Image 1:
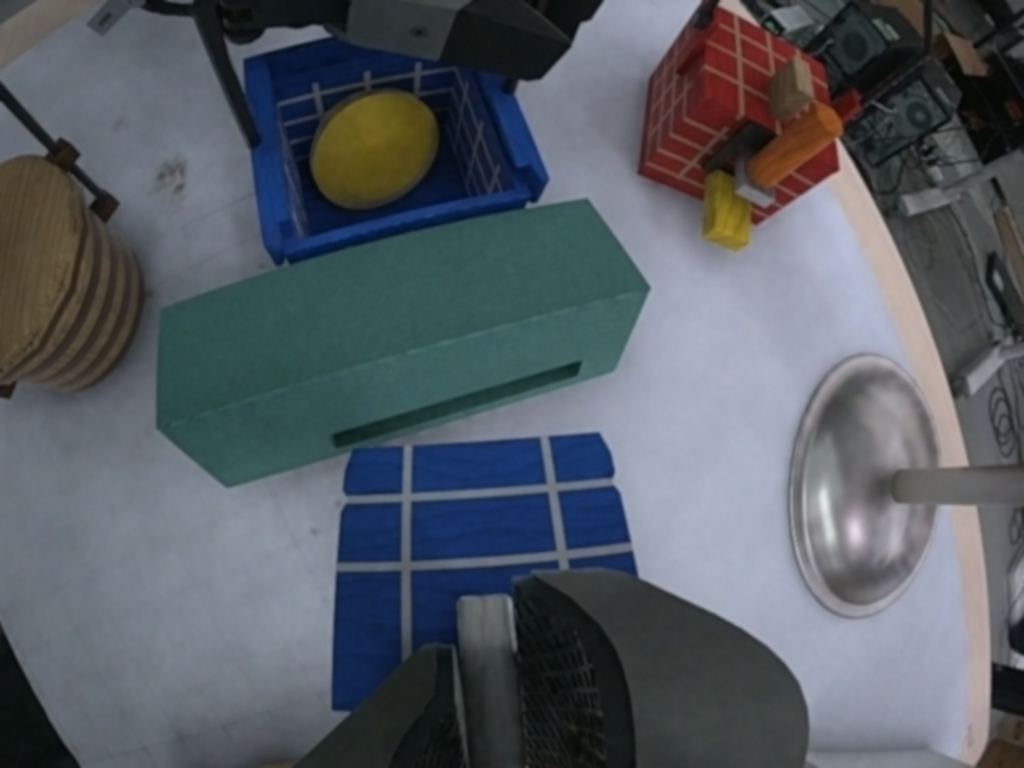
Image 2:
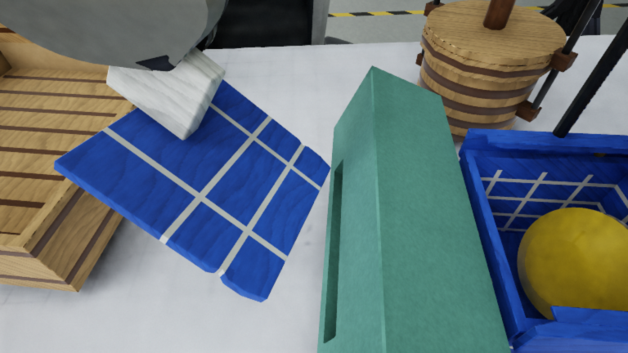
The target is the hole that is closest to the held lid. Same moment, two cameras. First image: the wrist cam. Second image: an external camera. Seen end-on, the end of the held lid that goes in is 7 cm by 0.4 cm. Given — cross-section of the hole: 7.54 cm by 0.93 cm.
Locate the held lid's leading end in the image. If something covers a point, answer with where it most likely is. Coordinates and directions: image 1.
[476, 444]

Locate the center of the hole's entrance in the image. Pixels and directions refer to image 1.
[459, 404]

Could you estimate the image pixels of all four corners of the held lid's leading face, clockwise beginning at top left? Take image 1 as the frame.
[351, 447], [601, 430], [599, 438], [354, 455]

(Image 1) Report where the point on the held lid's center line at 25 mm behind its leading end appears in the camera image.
[482, 530]

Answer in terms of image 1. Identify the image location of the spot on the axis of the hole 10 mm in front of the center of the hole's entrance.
[471, 434]

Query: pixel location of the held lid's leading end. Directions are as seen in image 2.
[302, 222]

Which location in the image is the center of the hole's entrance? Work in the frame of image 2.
[335, 235]

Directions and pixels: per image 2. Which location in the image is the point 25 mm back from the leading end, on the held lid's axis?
[247, 181]

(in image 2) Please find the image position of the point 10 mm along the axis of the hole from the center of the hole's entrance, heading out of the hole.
[310, 228]

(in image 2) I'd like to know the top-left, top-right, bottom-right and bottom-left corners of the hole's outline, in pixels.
[343, 158], [335, 336], [323, 344], [334, 170]

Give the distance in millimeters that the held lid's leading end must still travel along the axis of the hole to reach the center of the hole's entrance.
13.9 mm

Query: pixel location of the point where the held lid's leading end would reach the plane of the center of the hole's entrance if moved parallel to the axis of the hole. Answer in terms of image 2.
[337, 233]

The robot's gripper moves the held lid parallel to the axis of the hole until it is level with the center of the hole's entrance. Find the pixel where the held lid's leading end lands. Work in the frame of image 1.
[459, 400]

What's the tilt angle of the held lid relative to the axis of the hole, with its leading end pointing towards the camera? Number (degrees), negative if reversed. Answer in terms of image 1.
-13

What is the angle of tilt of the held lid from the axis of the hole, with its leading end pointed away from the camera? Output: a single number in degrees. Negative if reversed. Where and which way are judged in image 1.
13

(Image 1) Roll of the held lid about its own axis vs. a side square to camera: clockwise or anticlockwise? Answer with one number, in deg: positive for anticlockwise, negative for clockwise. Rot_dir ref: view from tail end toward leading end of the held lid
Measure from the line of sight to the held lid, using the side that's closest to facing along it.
1

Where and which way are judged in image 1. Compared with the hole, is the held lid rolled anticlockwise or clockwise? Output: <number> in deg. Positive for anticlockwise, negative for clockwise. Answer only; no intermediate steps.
1

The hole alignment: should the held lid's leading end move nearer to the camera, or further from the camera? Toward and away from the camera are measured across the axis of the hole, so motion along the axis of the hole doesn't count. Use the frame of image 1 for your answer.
Further

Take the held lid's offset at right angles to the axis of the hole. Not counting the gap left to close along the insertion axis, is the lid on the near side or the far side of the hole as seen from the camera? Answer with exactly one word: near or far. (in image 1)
near

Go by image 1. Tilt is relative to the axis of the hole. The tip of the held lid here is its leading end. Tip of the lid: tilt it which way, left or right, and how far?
14° to the left
